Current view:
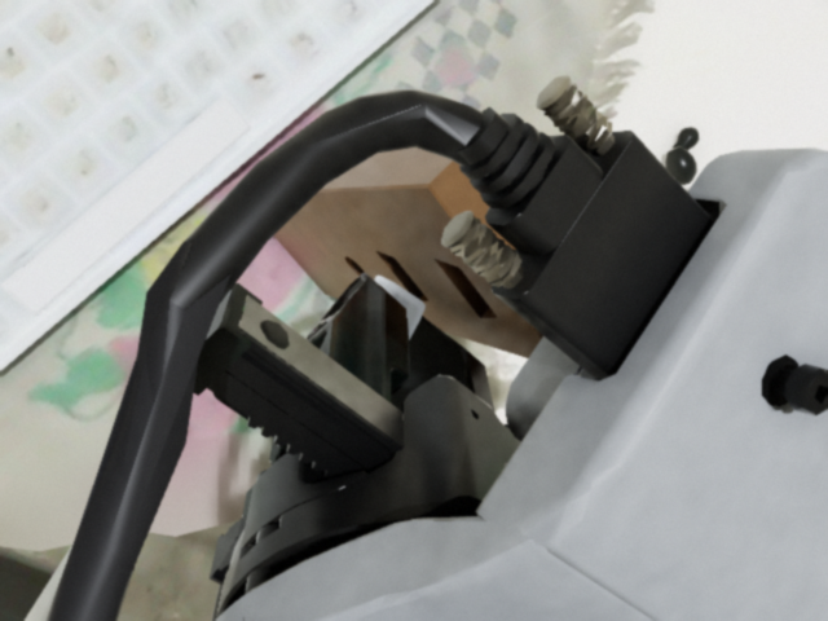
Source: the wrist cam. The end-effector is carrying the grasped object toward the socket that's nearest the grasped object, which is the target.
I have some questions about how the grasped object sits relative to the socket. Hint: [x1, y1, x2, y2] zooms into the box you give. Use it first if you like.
[330, 210, 490, 370]
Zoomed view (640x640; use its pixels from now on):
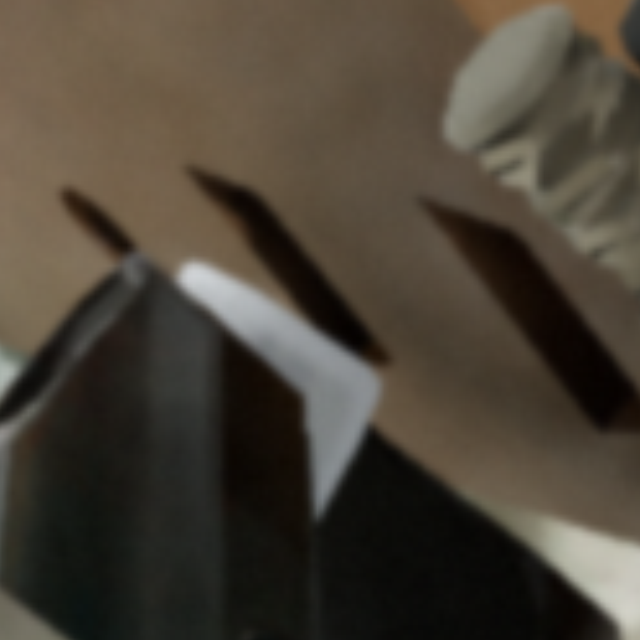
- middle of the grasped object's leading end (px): [301, 314]
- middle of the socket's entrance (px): [295, 273]
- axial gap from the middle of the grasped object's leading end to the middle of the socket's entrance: 4.3 mm
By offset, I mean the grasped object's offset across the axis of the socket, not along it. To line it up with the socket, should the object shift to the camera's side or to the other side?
the other side
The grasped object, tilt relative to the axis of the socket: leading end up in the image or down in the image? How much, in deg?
19 degrees up
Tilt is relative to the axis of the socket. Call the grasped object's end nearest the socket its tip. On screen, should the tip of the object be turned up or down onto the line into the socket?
down
